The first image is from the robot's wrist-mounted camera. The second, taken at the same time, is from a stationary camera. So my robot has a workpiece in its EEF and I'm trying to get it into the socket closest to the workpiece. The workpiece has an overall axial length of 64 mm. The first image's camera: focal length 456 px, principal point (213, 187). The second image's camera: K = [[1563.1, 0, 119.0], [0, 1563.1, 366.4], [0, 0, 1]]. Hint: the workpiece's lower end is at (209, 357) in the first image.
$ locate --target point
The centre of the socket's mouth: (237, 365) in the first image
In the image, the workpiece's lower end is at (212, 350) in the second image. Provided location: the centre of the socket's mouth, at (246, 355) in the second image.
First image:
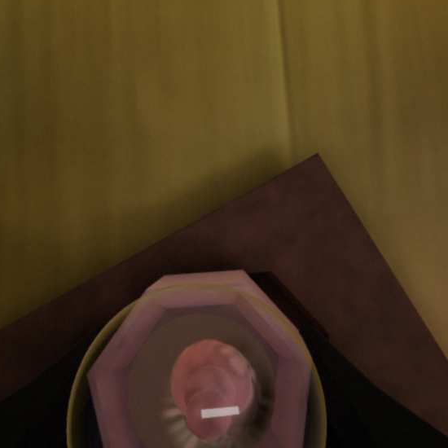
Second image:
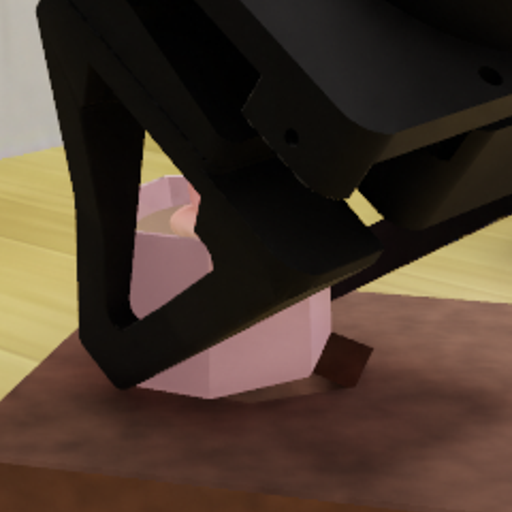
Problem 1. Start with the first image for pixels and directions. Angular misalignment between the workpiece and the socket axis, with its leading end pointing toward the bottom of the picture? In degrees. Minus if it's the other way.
0
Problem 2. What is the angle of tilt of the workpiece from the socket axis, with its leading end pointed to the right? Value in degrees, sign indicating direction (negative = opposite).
5
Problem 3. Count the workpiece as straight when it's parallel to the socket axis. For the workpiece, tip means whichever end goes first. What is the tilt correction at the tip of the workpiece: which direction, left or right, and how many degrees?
Left, 5°
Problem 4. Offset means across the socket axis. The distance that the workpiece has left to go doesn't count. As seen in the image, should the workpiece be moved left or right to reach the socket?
Right
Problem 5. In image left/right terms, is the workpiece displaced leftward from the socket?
Yes
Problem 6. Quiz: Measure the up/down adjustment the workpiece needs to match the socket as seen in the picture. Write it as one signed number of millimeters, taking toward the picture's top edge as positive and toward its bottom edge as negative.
-2.4 mm
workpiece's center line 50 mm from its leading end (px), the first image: (201, 409)
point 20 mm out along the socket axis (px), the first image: (247, 380)
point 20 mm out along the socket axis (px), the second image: (248, 261)
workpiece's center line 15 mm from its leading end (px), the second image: (209, 280)
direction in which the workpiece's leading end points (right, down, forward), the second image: [0.06, 0.92, 0.39]
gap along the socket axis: 2.5 mm
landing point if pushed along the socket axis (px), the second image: (212, 361)
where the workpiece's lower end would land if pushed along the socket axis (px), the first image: (208, 356)
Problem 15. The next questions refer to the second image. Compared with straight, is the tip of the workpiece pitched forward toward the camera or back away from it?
The tip is pitched back away from the camera.
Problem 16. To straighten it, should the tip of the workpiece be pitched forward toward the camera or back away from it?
The tip should be pitched forward toward the camera.
